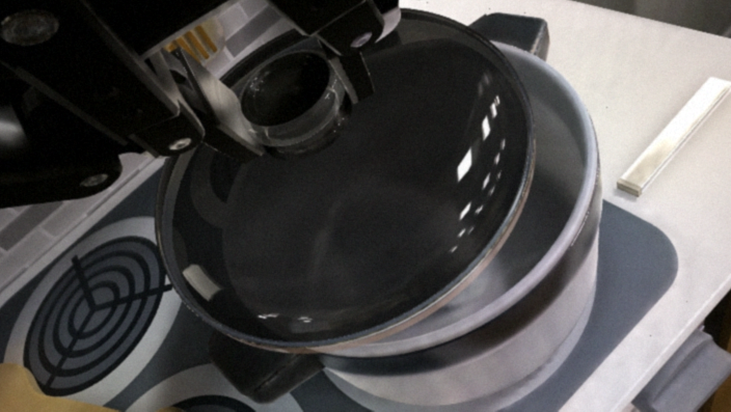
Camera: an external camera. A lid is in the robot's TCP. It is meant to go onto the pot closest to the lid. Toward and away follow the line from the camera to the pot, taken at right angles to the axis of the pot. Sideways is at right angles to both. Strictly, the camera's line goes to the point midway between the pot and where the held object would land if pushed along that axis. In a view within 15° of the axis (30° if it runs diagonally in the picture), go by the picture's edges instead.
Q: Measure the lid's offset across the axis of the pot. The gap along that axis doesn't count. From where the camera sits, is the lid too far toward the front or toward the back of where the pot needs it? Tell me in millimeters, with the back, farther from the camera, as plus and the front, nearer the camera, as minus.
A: +6.2 mm
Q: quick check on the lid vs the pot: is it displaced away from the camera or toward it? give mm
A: away from the camera, 6.2 mm
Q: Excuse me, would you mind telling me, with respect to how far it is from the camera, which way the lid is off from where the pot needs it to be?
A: Too far from the camera
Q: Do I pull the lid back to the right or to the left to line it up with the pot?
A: right
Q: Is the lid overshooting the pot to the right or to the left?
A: left
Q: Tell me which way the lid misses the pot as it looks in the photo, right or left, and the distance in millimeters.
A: Left, 13.6 millimeters
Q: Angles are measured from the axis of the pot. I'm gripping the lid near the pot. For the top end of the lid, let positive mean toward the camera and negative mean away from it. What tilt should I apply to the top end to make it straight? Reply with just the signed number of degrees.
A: -4
